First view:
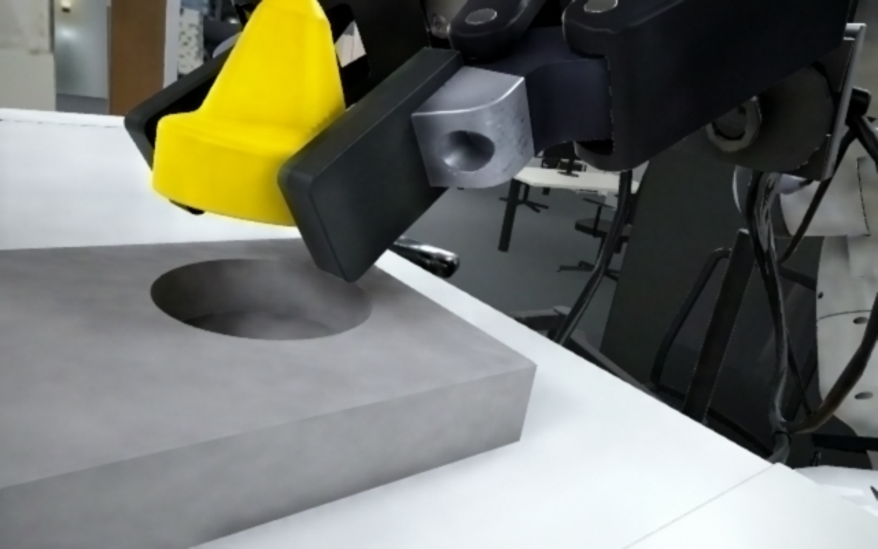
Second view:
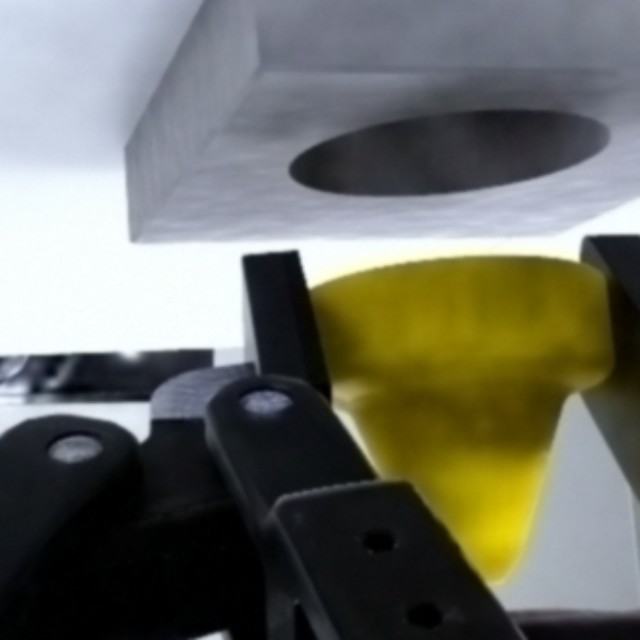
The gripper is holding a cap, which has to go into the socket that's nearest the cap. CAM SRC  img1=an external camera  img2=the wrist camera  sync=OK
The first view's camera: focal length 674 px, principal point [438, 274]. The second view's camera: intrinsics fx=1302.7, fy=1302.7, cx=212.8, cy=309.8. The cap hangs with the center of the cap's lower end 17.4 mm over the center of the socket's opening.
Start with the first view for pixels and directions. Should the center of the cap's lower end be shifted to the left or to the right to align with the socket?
right
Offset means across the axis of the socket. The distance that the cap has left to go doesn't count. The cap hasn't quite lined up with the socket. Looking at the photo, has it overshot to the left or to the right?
It has overshot to the left.
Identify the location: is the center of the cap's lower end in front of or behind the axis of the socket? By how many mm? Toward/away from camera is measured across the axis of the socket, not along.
behind, 0.9 mm
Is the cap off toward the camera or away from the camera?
away from the camera
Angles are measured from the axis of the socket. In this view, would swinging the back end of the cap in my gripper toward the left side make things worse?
No
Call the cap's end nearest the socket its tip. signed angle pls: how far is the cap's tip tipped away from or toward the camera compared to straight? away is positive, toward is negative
-4°
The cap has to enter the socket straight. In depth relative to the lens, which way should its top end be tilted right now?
Toward the lens
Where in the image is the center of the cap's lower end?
[266, 201]
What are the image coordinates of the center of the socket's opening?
[266, 294]
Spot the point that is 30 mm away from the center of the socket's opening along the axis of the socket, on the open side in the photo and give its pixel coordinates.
[281, 132]
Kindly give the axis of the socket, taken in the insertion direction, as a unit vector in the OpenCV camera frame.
[-0.16, 0.94, 0.31]
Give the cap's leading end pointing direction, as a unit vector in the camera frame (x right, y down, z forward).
[-0.20, 0.95, 0.24]
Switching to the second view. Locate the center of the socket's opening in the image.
[446, 158]
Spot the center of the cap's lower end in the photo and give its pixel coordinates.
[445, 295]
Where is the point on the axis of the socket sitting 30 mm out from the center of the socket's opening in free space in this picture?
[468, 395]
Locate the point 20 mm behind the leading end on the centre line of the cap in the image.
[460, 456]
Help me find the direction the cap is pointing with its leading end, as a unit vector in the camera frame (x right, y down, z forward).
[-0.05, -0.97, 0.23]
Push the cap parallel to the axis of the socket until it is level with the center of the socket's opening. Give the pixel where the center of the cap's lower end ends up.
[433, 160]
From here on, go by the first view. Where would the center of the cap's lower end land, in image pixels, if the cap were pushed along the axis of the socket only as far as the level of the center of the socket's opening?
[258, 291]
